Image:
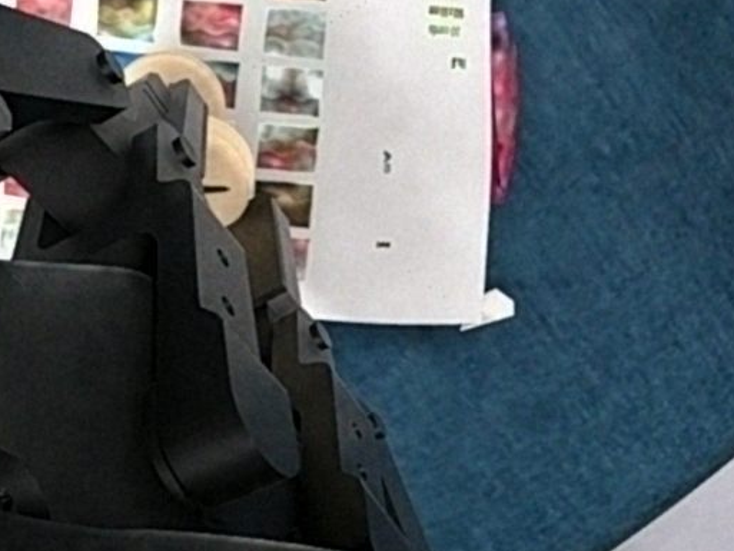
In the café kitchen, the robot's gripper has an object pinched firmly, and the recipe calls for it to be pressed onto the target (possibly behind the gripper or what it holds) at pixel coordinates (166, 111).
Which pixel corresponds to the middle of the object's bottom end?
(194, 163)
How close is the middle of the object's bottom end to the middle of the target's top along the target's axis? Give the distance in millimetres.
Unclear from nearly end-on: probably 0 to 12 mm. A look from the side would settle it.
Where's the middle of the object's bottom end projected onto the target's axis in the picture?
(164, 115)
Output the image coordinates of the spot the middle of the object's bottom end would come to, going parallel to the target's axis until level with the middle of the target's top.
(194, 157)
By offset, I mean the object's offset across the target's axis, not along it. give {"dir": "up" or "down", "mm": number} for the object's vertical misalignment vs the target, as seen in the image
{"dir": "down", "mm": 10.0}
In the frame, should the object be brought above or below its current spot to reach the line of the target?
Above
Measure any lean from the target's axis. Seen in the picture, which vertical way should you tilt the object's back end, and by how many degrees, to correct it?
Up, 19°
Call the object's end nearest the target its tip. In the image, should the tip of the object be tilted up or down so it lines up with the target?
down
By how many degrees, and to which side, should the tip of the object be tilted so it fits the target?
9° to the left
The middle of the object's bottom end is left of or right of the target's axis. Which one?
Right
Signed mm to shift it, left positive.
6.1 mm
